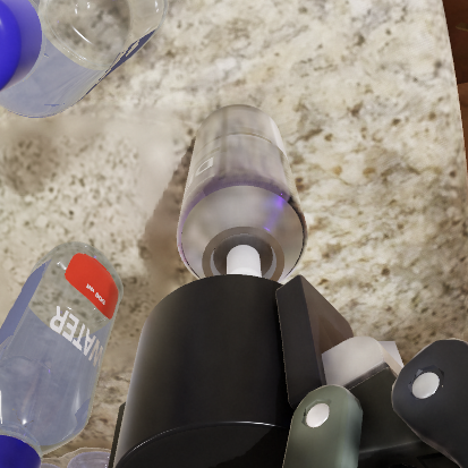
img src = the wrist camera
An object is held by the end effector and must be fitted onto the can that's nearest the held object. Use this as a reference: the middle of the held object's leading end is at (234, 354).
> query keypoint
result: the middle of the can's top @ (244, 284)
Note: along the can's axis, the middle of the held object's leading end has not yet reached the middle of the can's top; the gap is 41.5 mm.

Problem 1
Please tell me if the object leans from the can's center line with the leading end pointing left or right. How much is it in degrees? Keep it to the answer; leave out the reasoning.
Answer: right, 1 degree

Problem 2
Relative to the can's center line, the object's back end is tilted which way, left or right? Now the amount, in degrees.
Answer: left, 1 degree

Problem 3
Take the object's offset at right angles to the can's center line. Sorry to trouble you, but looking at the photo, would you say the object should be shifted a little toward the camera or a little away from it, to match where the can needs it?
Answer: away

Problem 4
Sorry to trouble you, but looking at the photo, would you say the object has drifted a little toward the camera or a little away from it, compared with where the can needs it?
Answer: toward

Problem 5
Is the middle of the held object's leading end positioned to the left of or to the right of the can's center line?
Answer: left

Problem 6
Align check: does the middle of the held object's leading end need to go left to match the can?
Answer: no

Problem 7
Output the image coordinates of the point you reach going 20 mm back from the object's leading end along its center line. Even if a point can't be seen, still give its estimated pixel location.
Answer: (234, 409)

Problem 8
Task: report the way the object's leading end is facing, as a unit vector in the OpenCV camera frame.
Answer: [-0.03, -0.63, 0.78]

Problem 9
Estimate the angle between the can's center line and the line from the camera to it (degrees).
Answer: 33 degrees

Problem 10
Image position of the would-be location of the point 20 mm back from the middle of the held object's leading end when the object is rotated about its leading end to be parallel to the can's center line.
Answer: (235, 409)

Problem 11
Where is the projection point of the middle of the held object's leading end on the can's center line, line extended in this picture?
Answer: (247, 366)

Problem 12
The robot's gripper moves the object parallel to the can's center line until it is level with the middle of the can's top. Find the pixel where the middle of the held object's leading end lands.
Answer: (233, 273)

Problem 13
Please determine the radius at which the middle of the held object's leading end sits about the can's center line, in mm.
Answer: 5.7 mm
